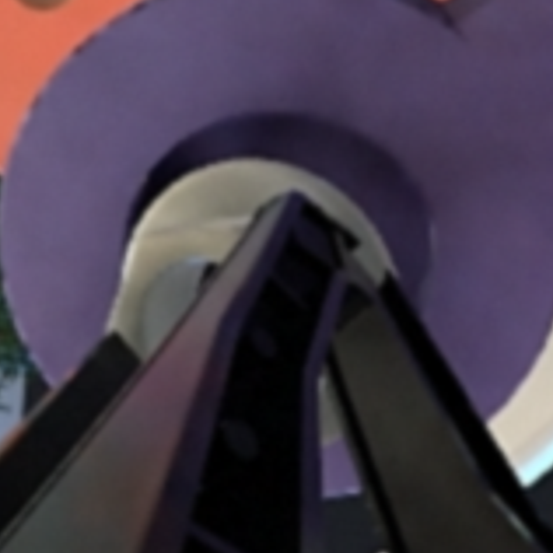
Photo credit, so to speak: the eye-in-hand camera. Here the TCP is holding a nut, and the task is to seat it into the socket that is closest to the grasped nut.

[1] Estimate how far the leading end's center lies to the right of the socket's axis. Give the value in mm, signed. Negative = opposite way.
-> -0.8

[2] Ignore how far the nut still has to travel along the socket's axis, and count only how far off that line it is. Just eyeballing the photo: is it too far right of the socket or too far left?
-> It's too far left.

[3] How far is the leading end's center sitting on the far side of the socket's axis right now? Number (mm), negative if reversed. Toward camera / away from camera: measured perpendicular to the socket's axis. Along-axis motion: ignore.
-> 2.1

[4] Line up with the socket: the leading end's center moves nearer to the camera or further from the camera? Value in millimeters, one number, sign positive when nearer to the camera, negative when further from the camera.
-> 2.1

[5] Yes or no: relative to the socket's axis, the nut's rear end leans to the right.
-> no
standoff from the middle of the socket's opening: 9.2 mm
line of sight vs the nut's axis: 30 degrees

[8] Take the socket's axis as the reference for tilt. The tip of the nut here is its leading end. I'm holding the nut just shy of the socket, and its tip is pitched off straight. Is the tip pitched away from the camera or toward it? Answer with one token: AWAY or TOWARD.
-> AWAY
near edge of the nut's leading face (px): x=295, y=164
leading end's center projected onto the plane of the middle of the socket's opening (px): x=267, y=276
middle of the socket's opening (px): x=277, y=261
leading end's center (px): x=260, y=308
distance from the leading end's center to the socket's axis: 2.3 mm
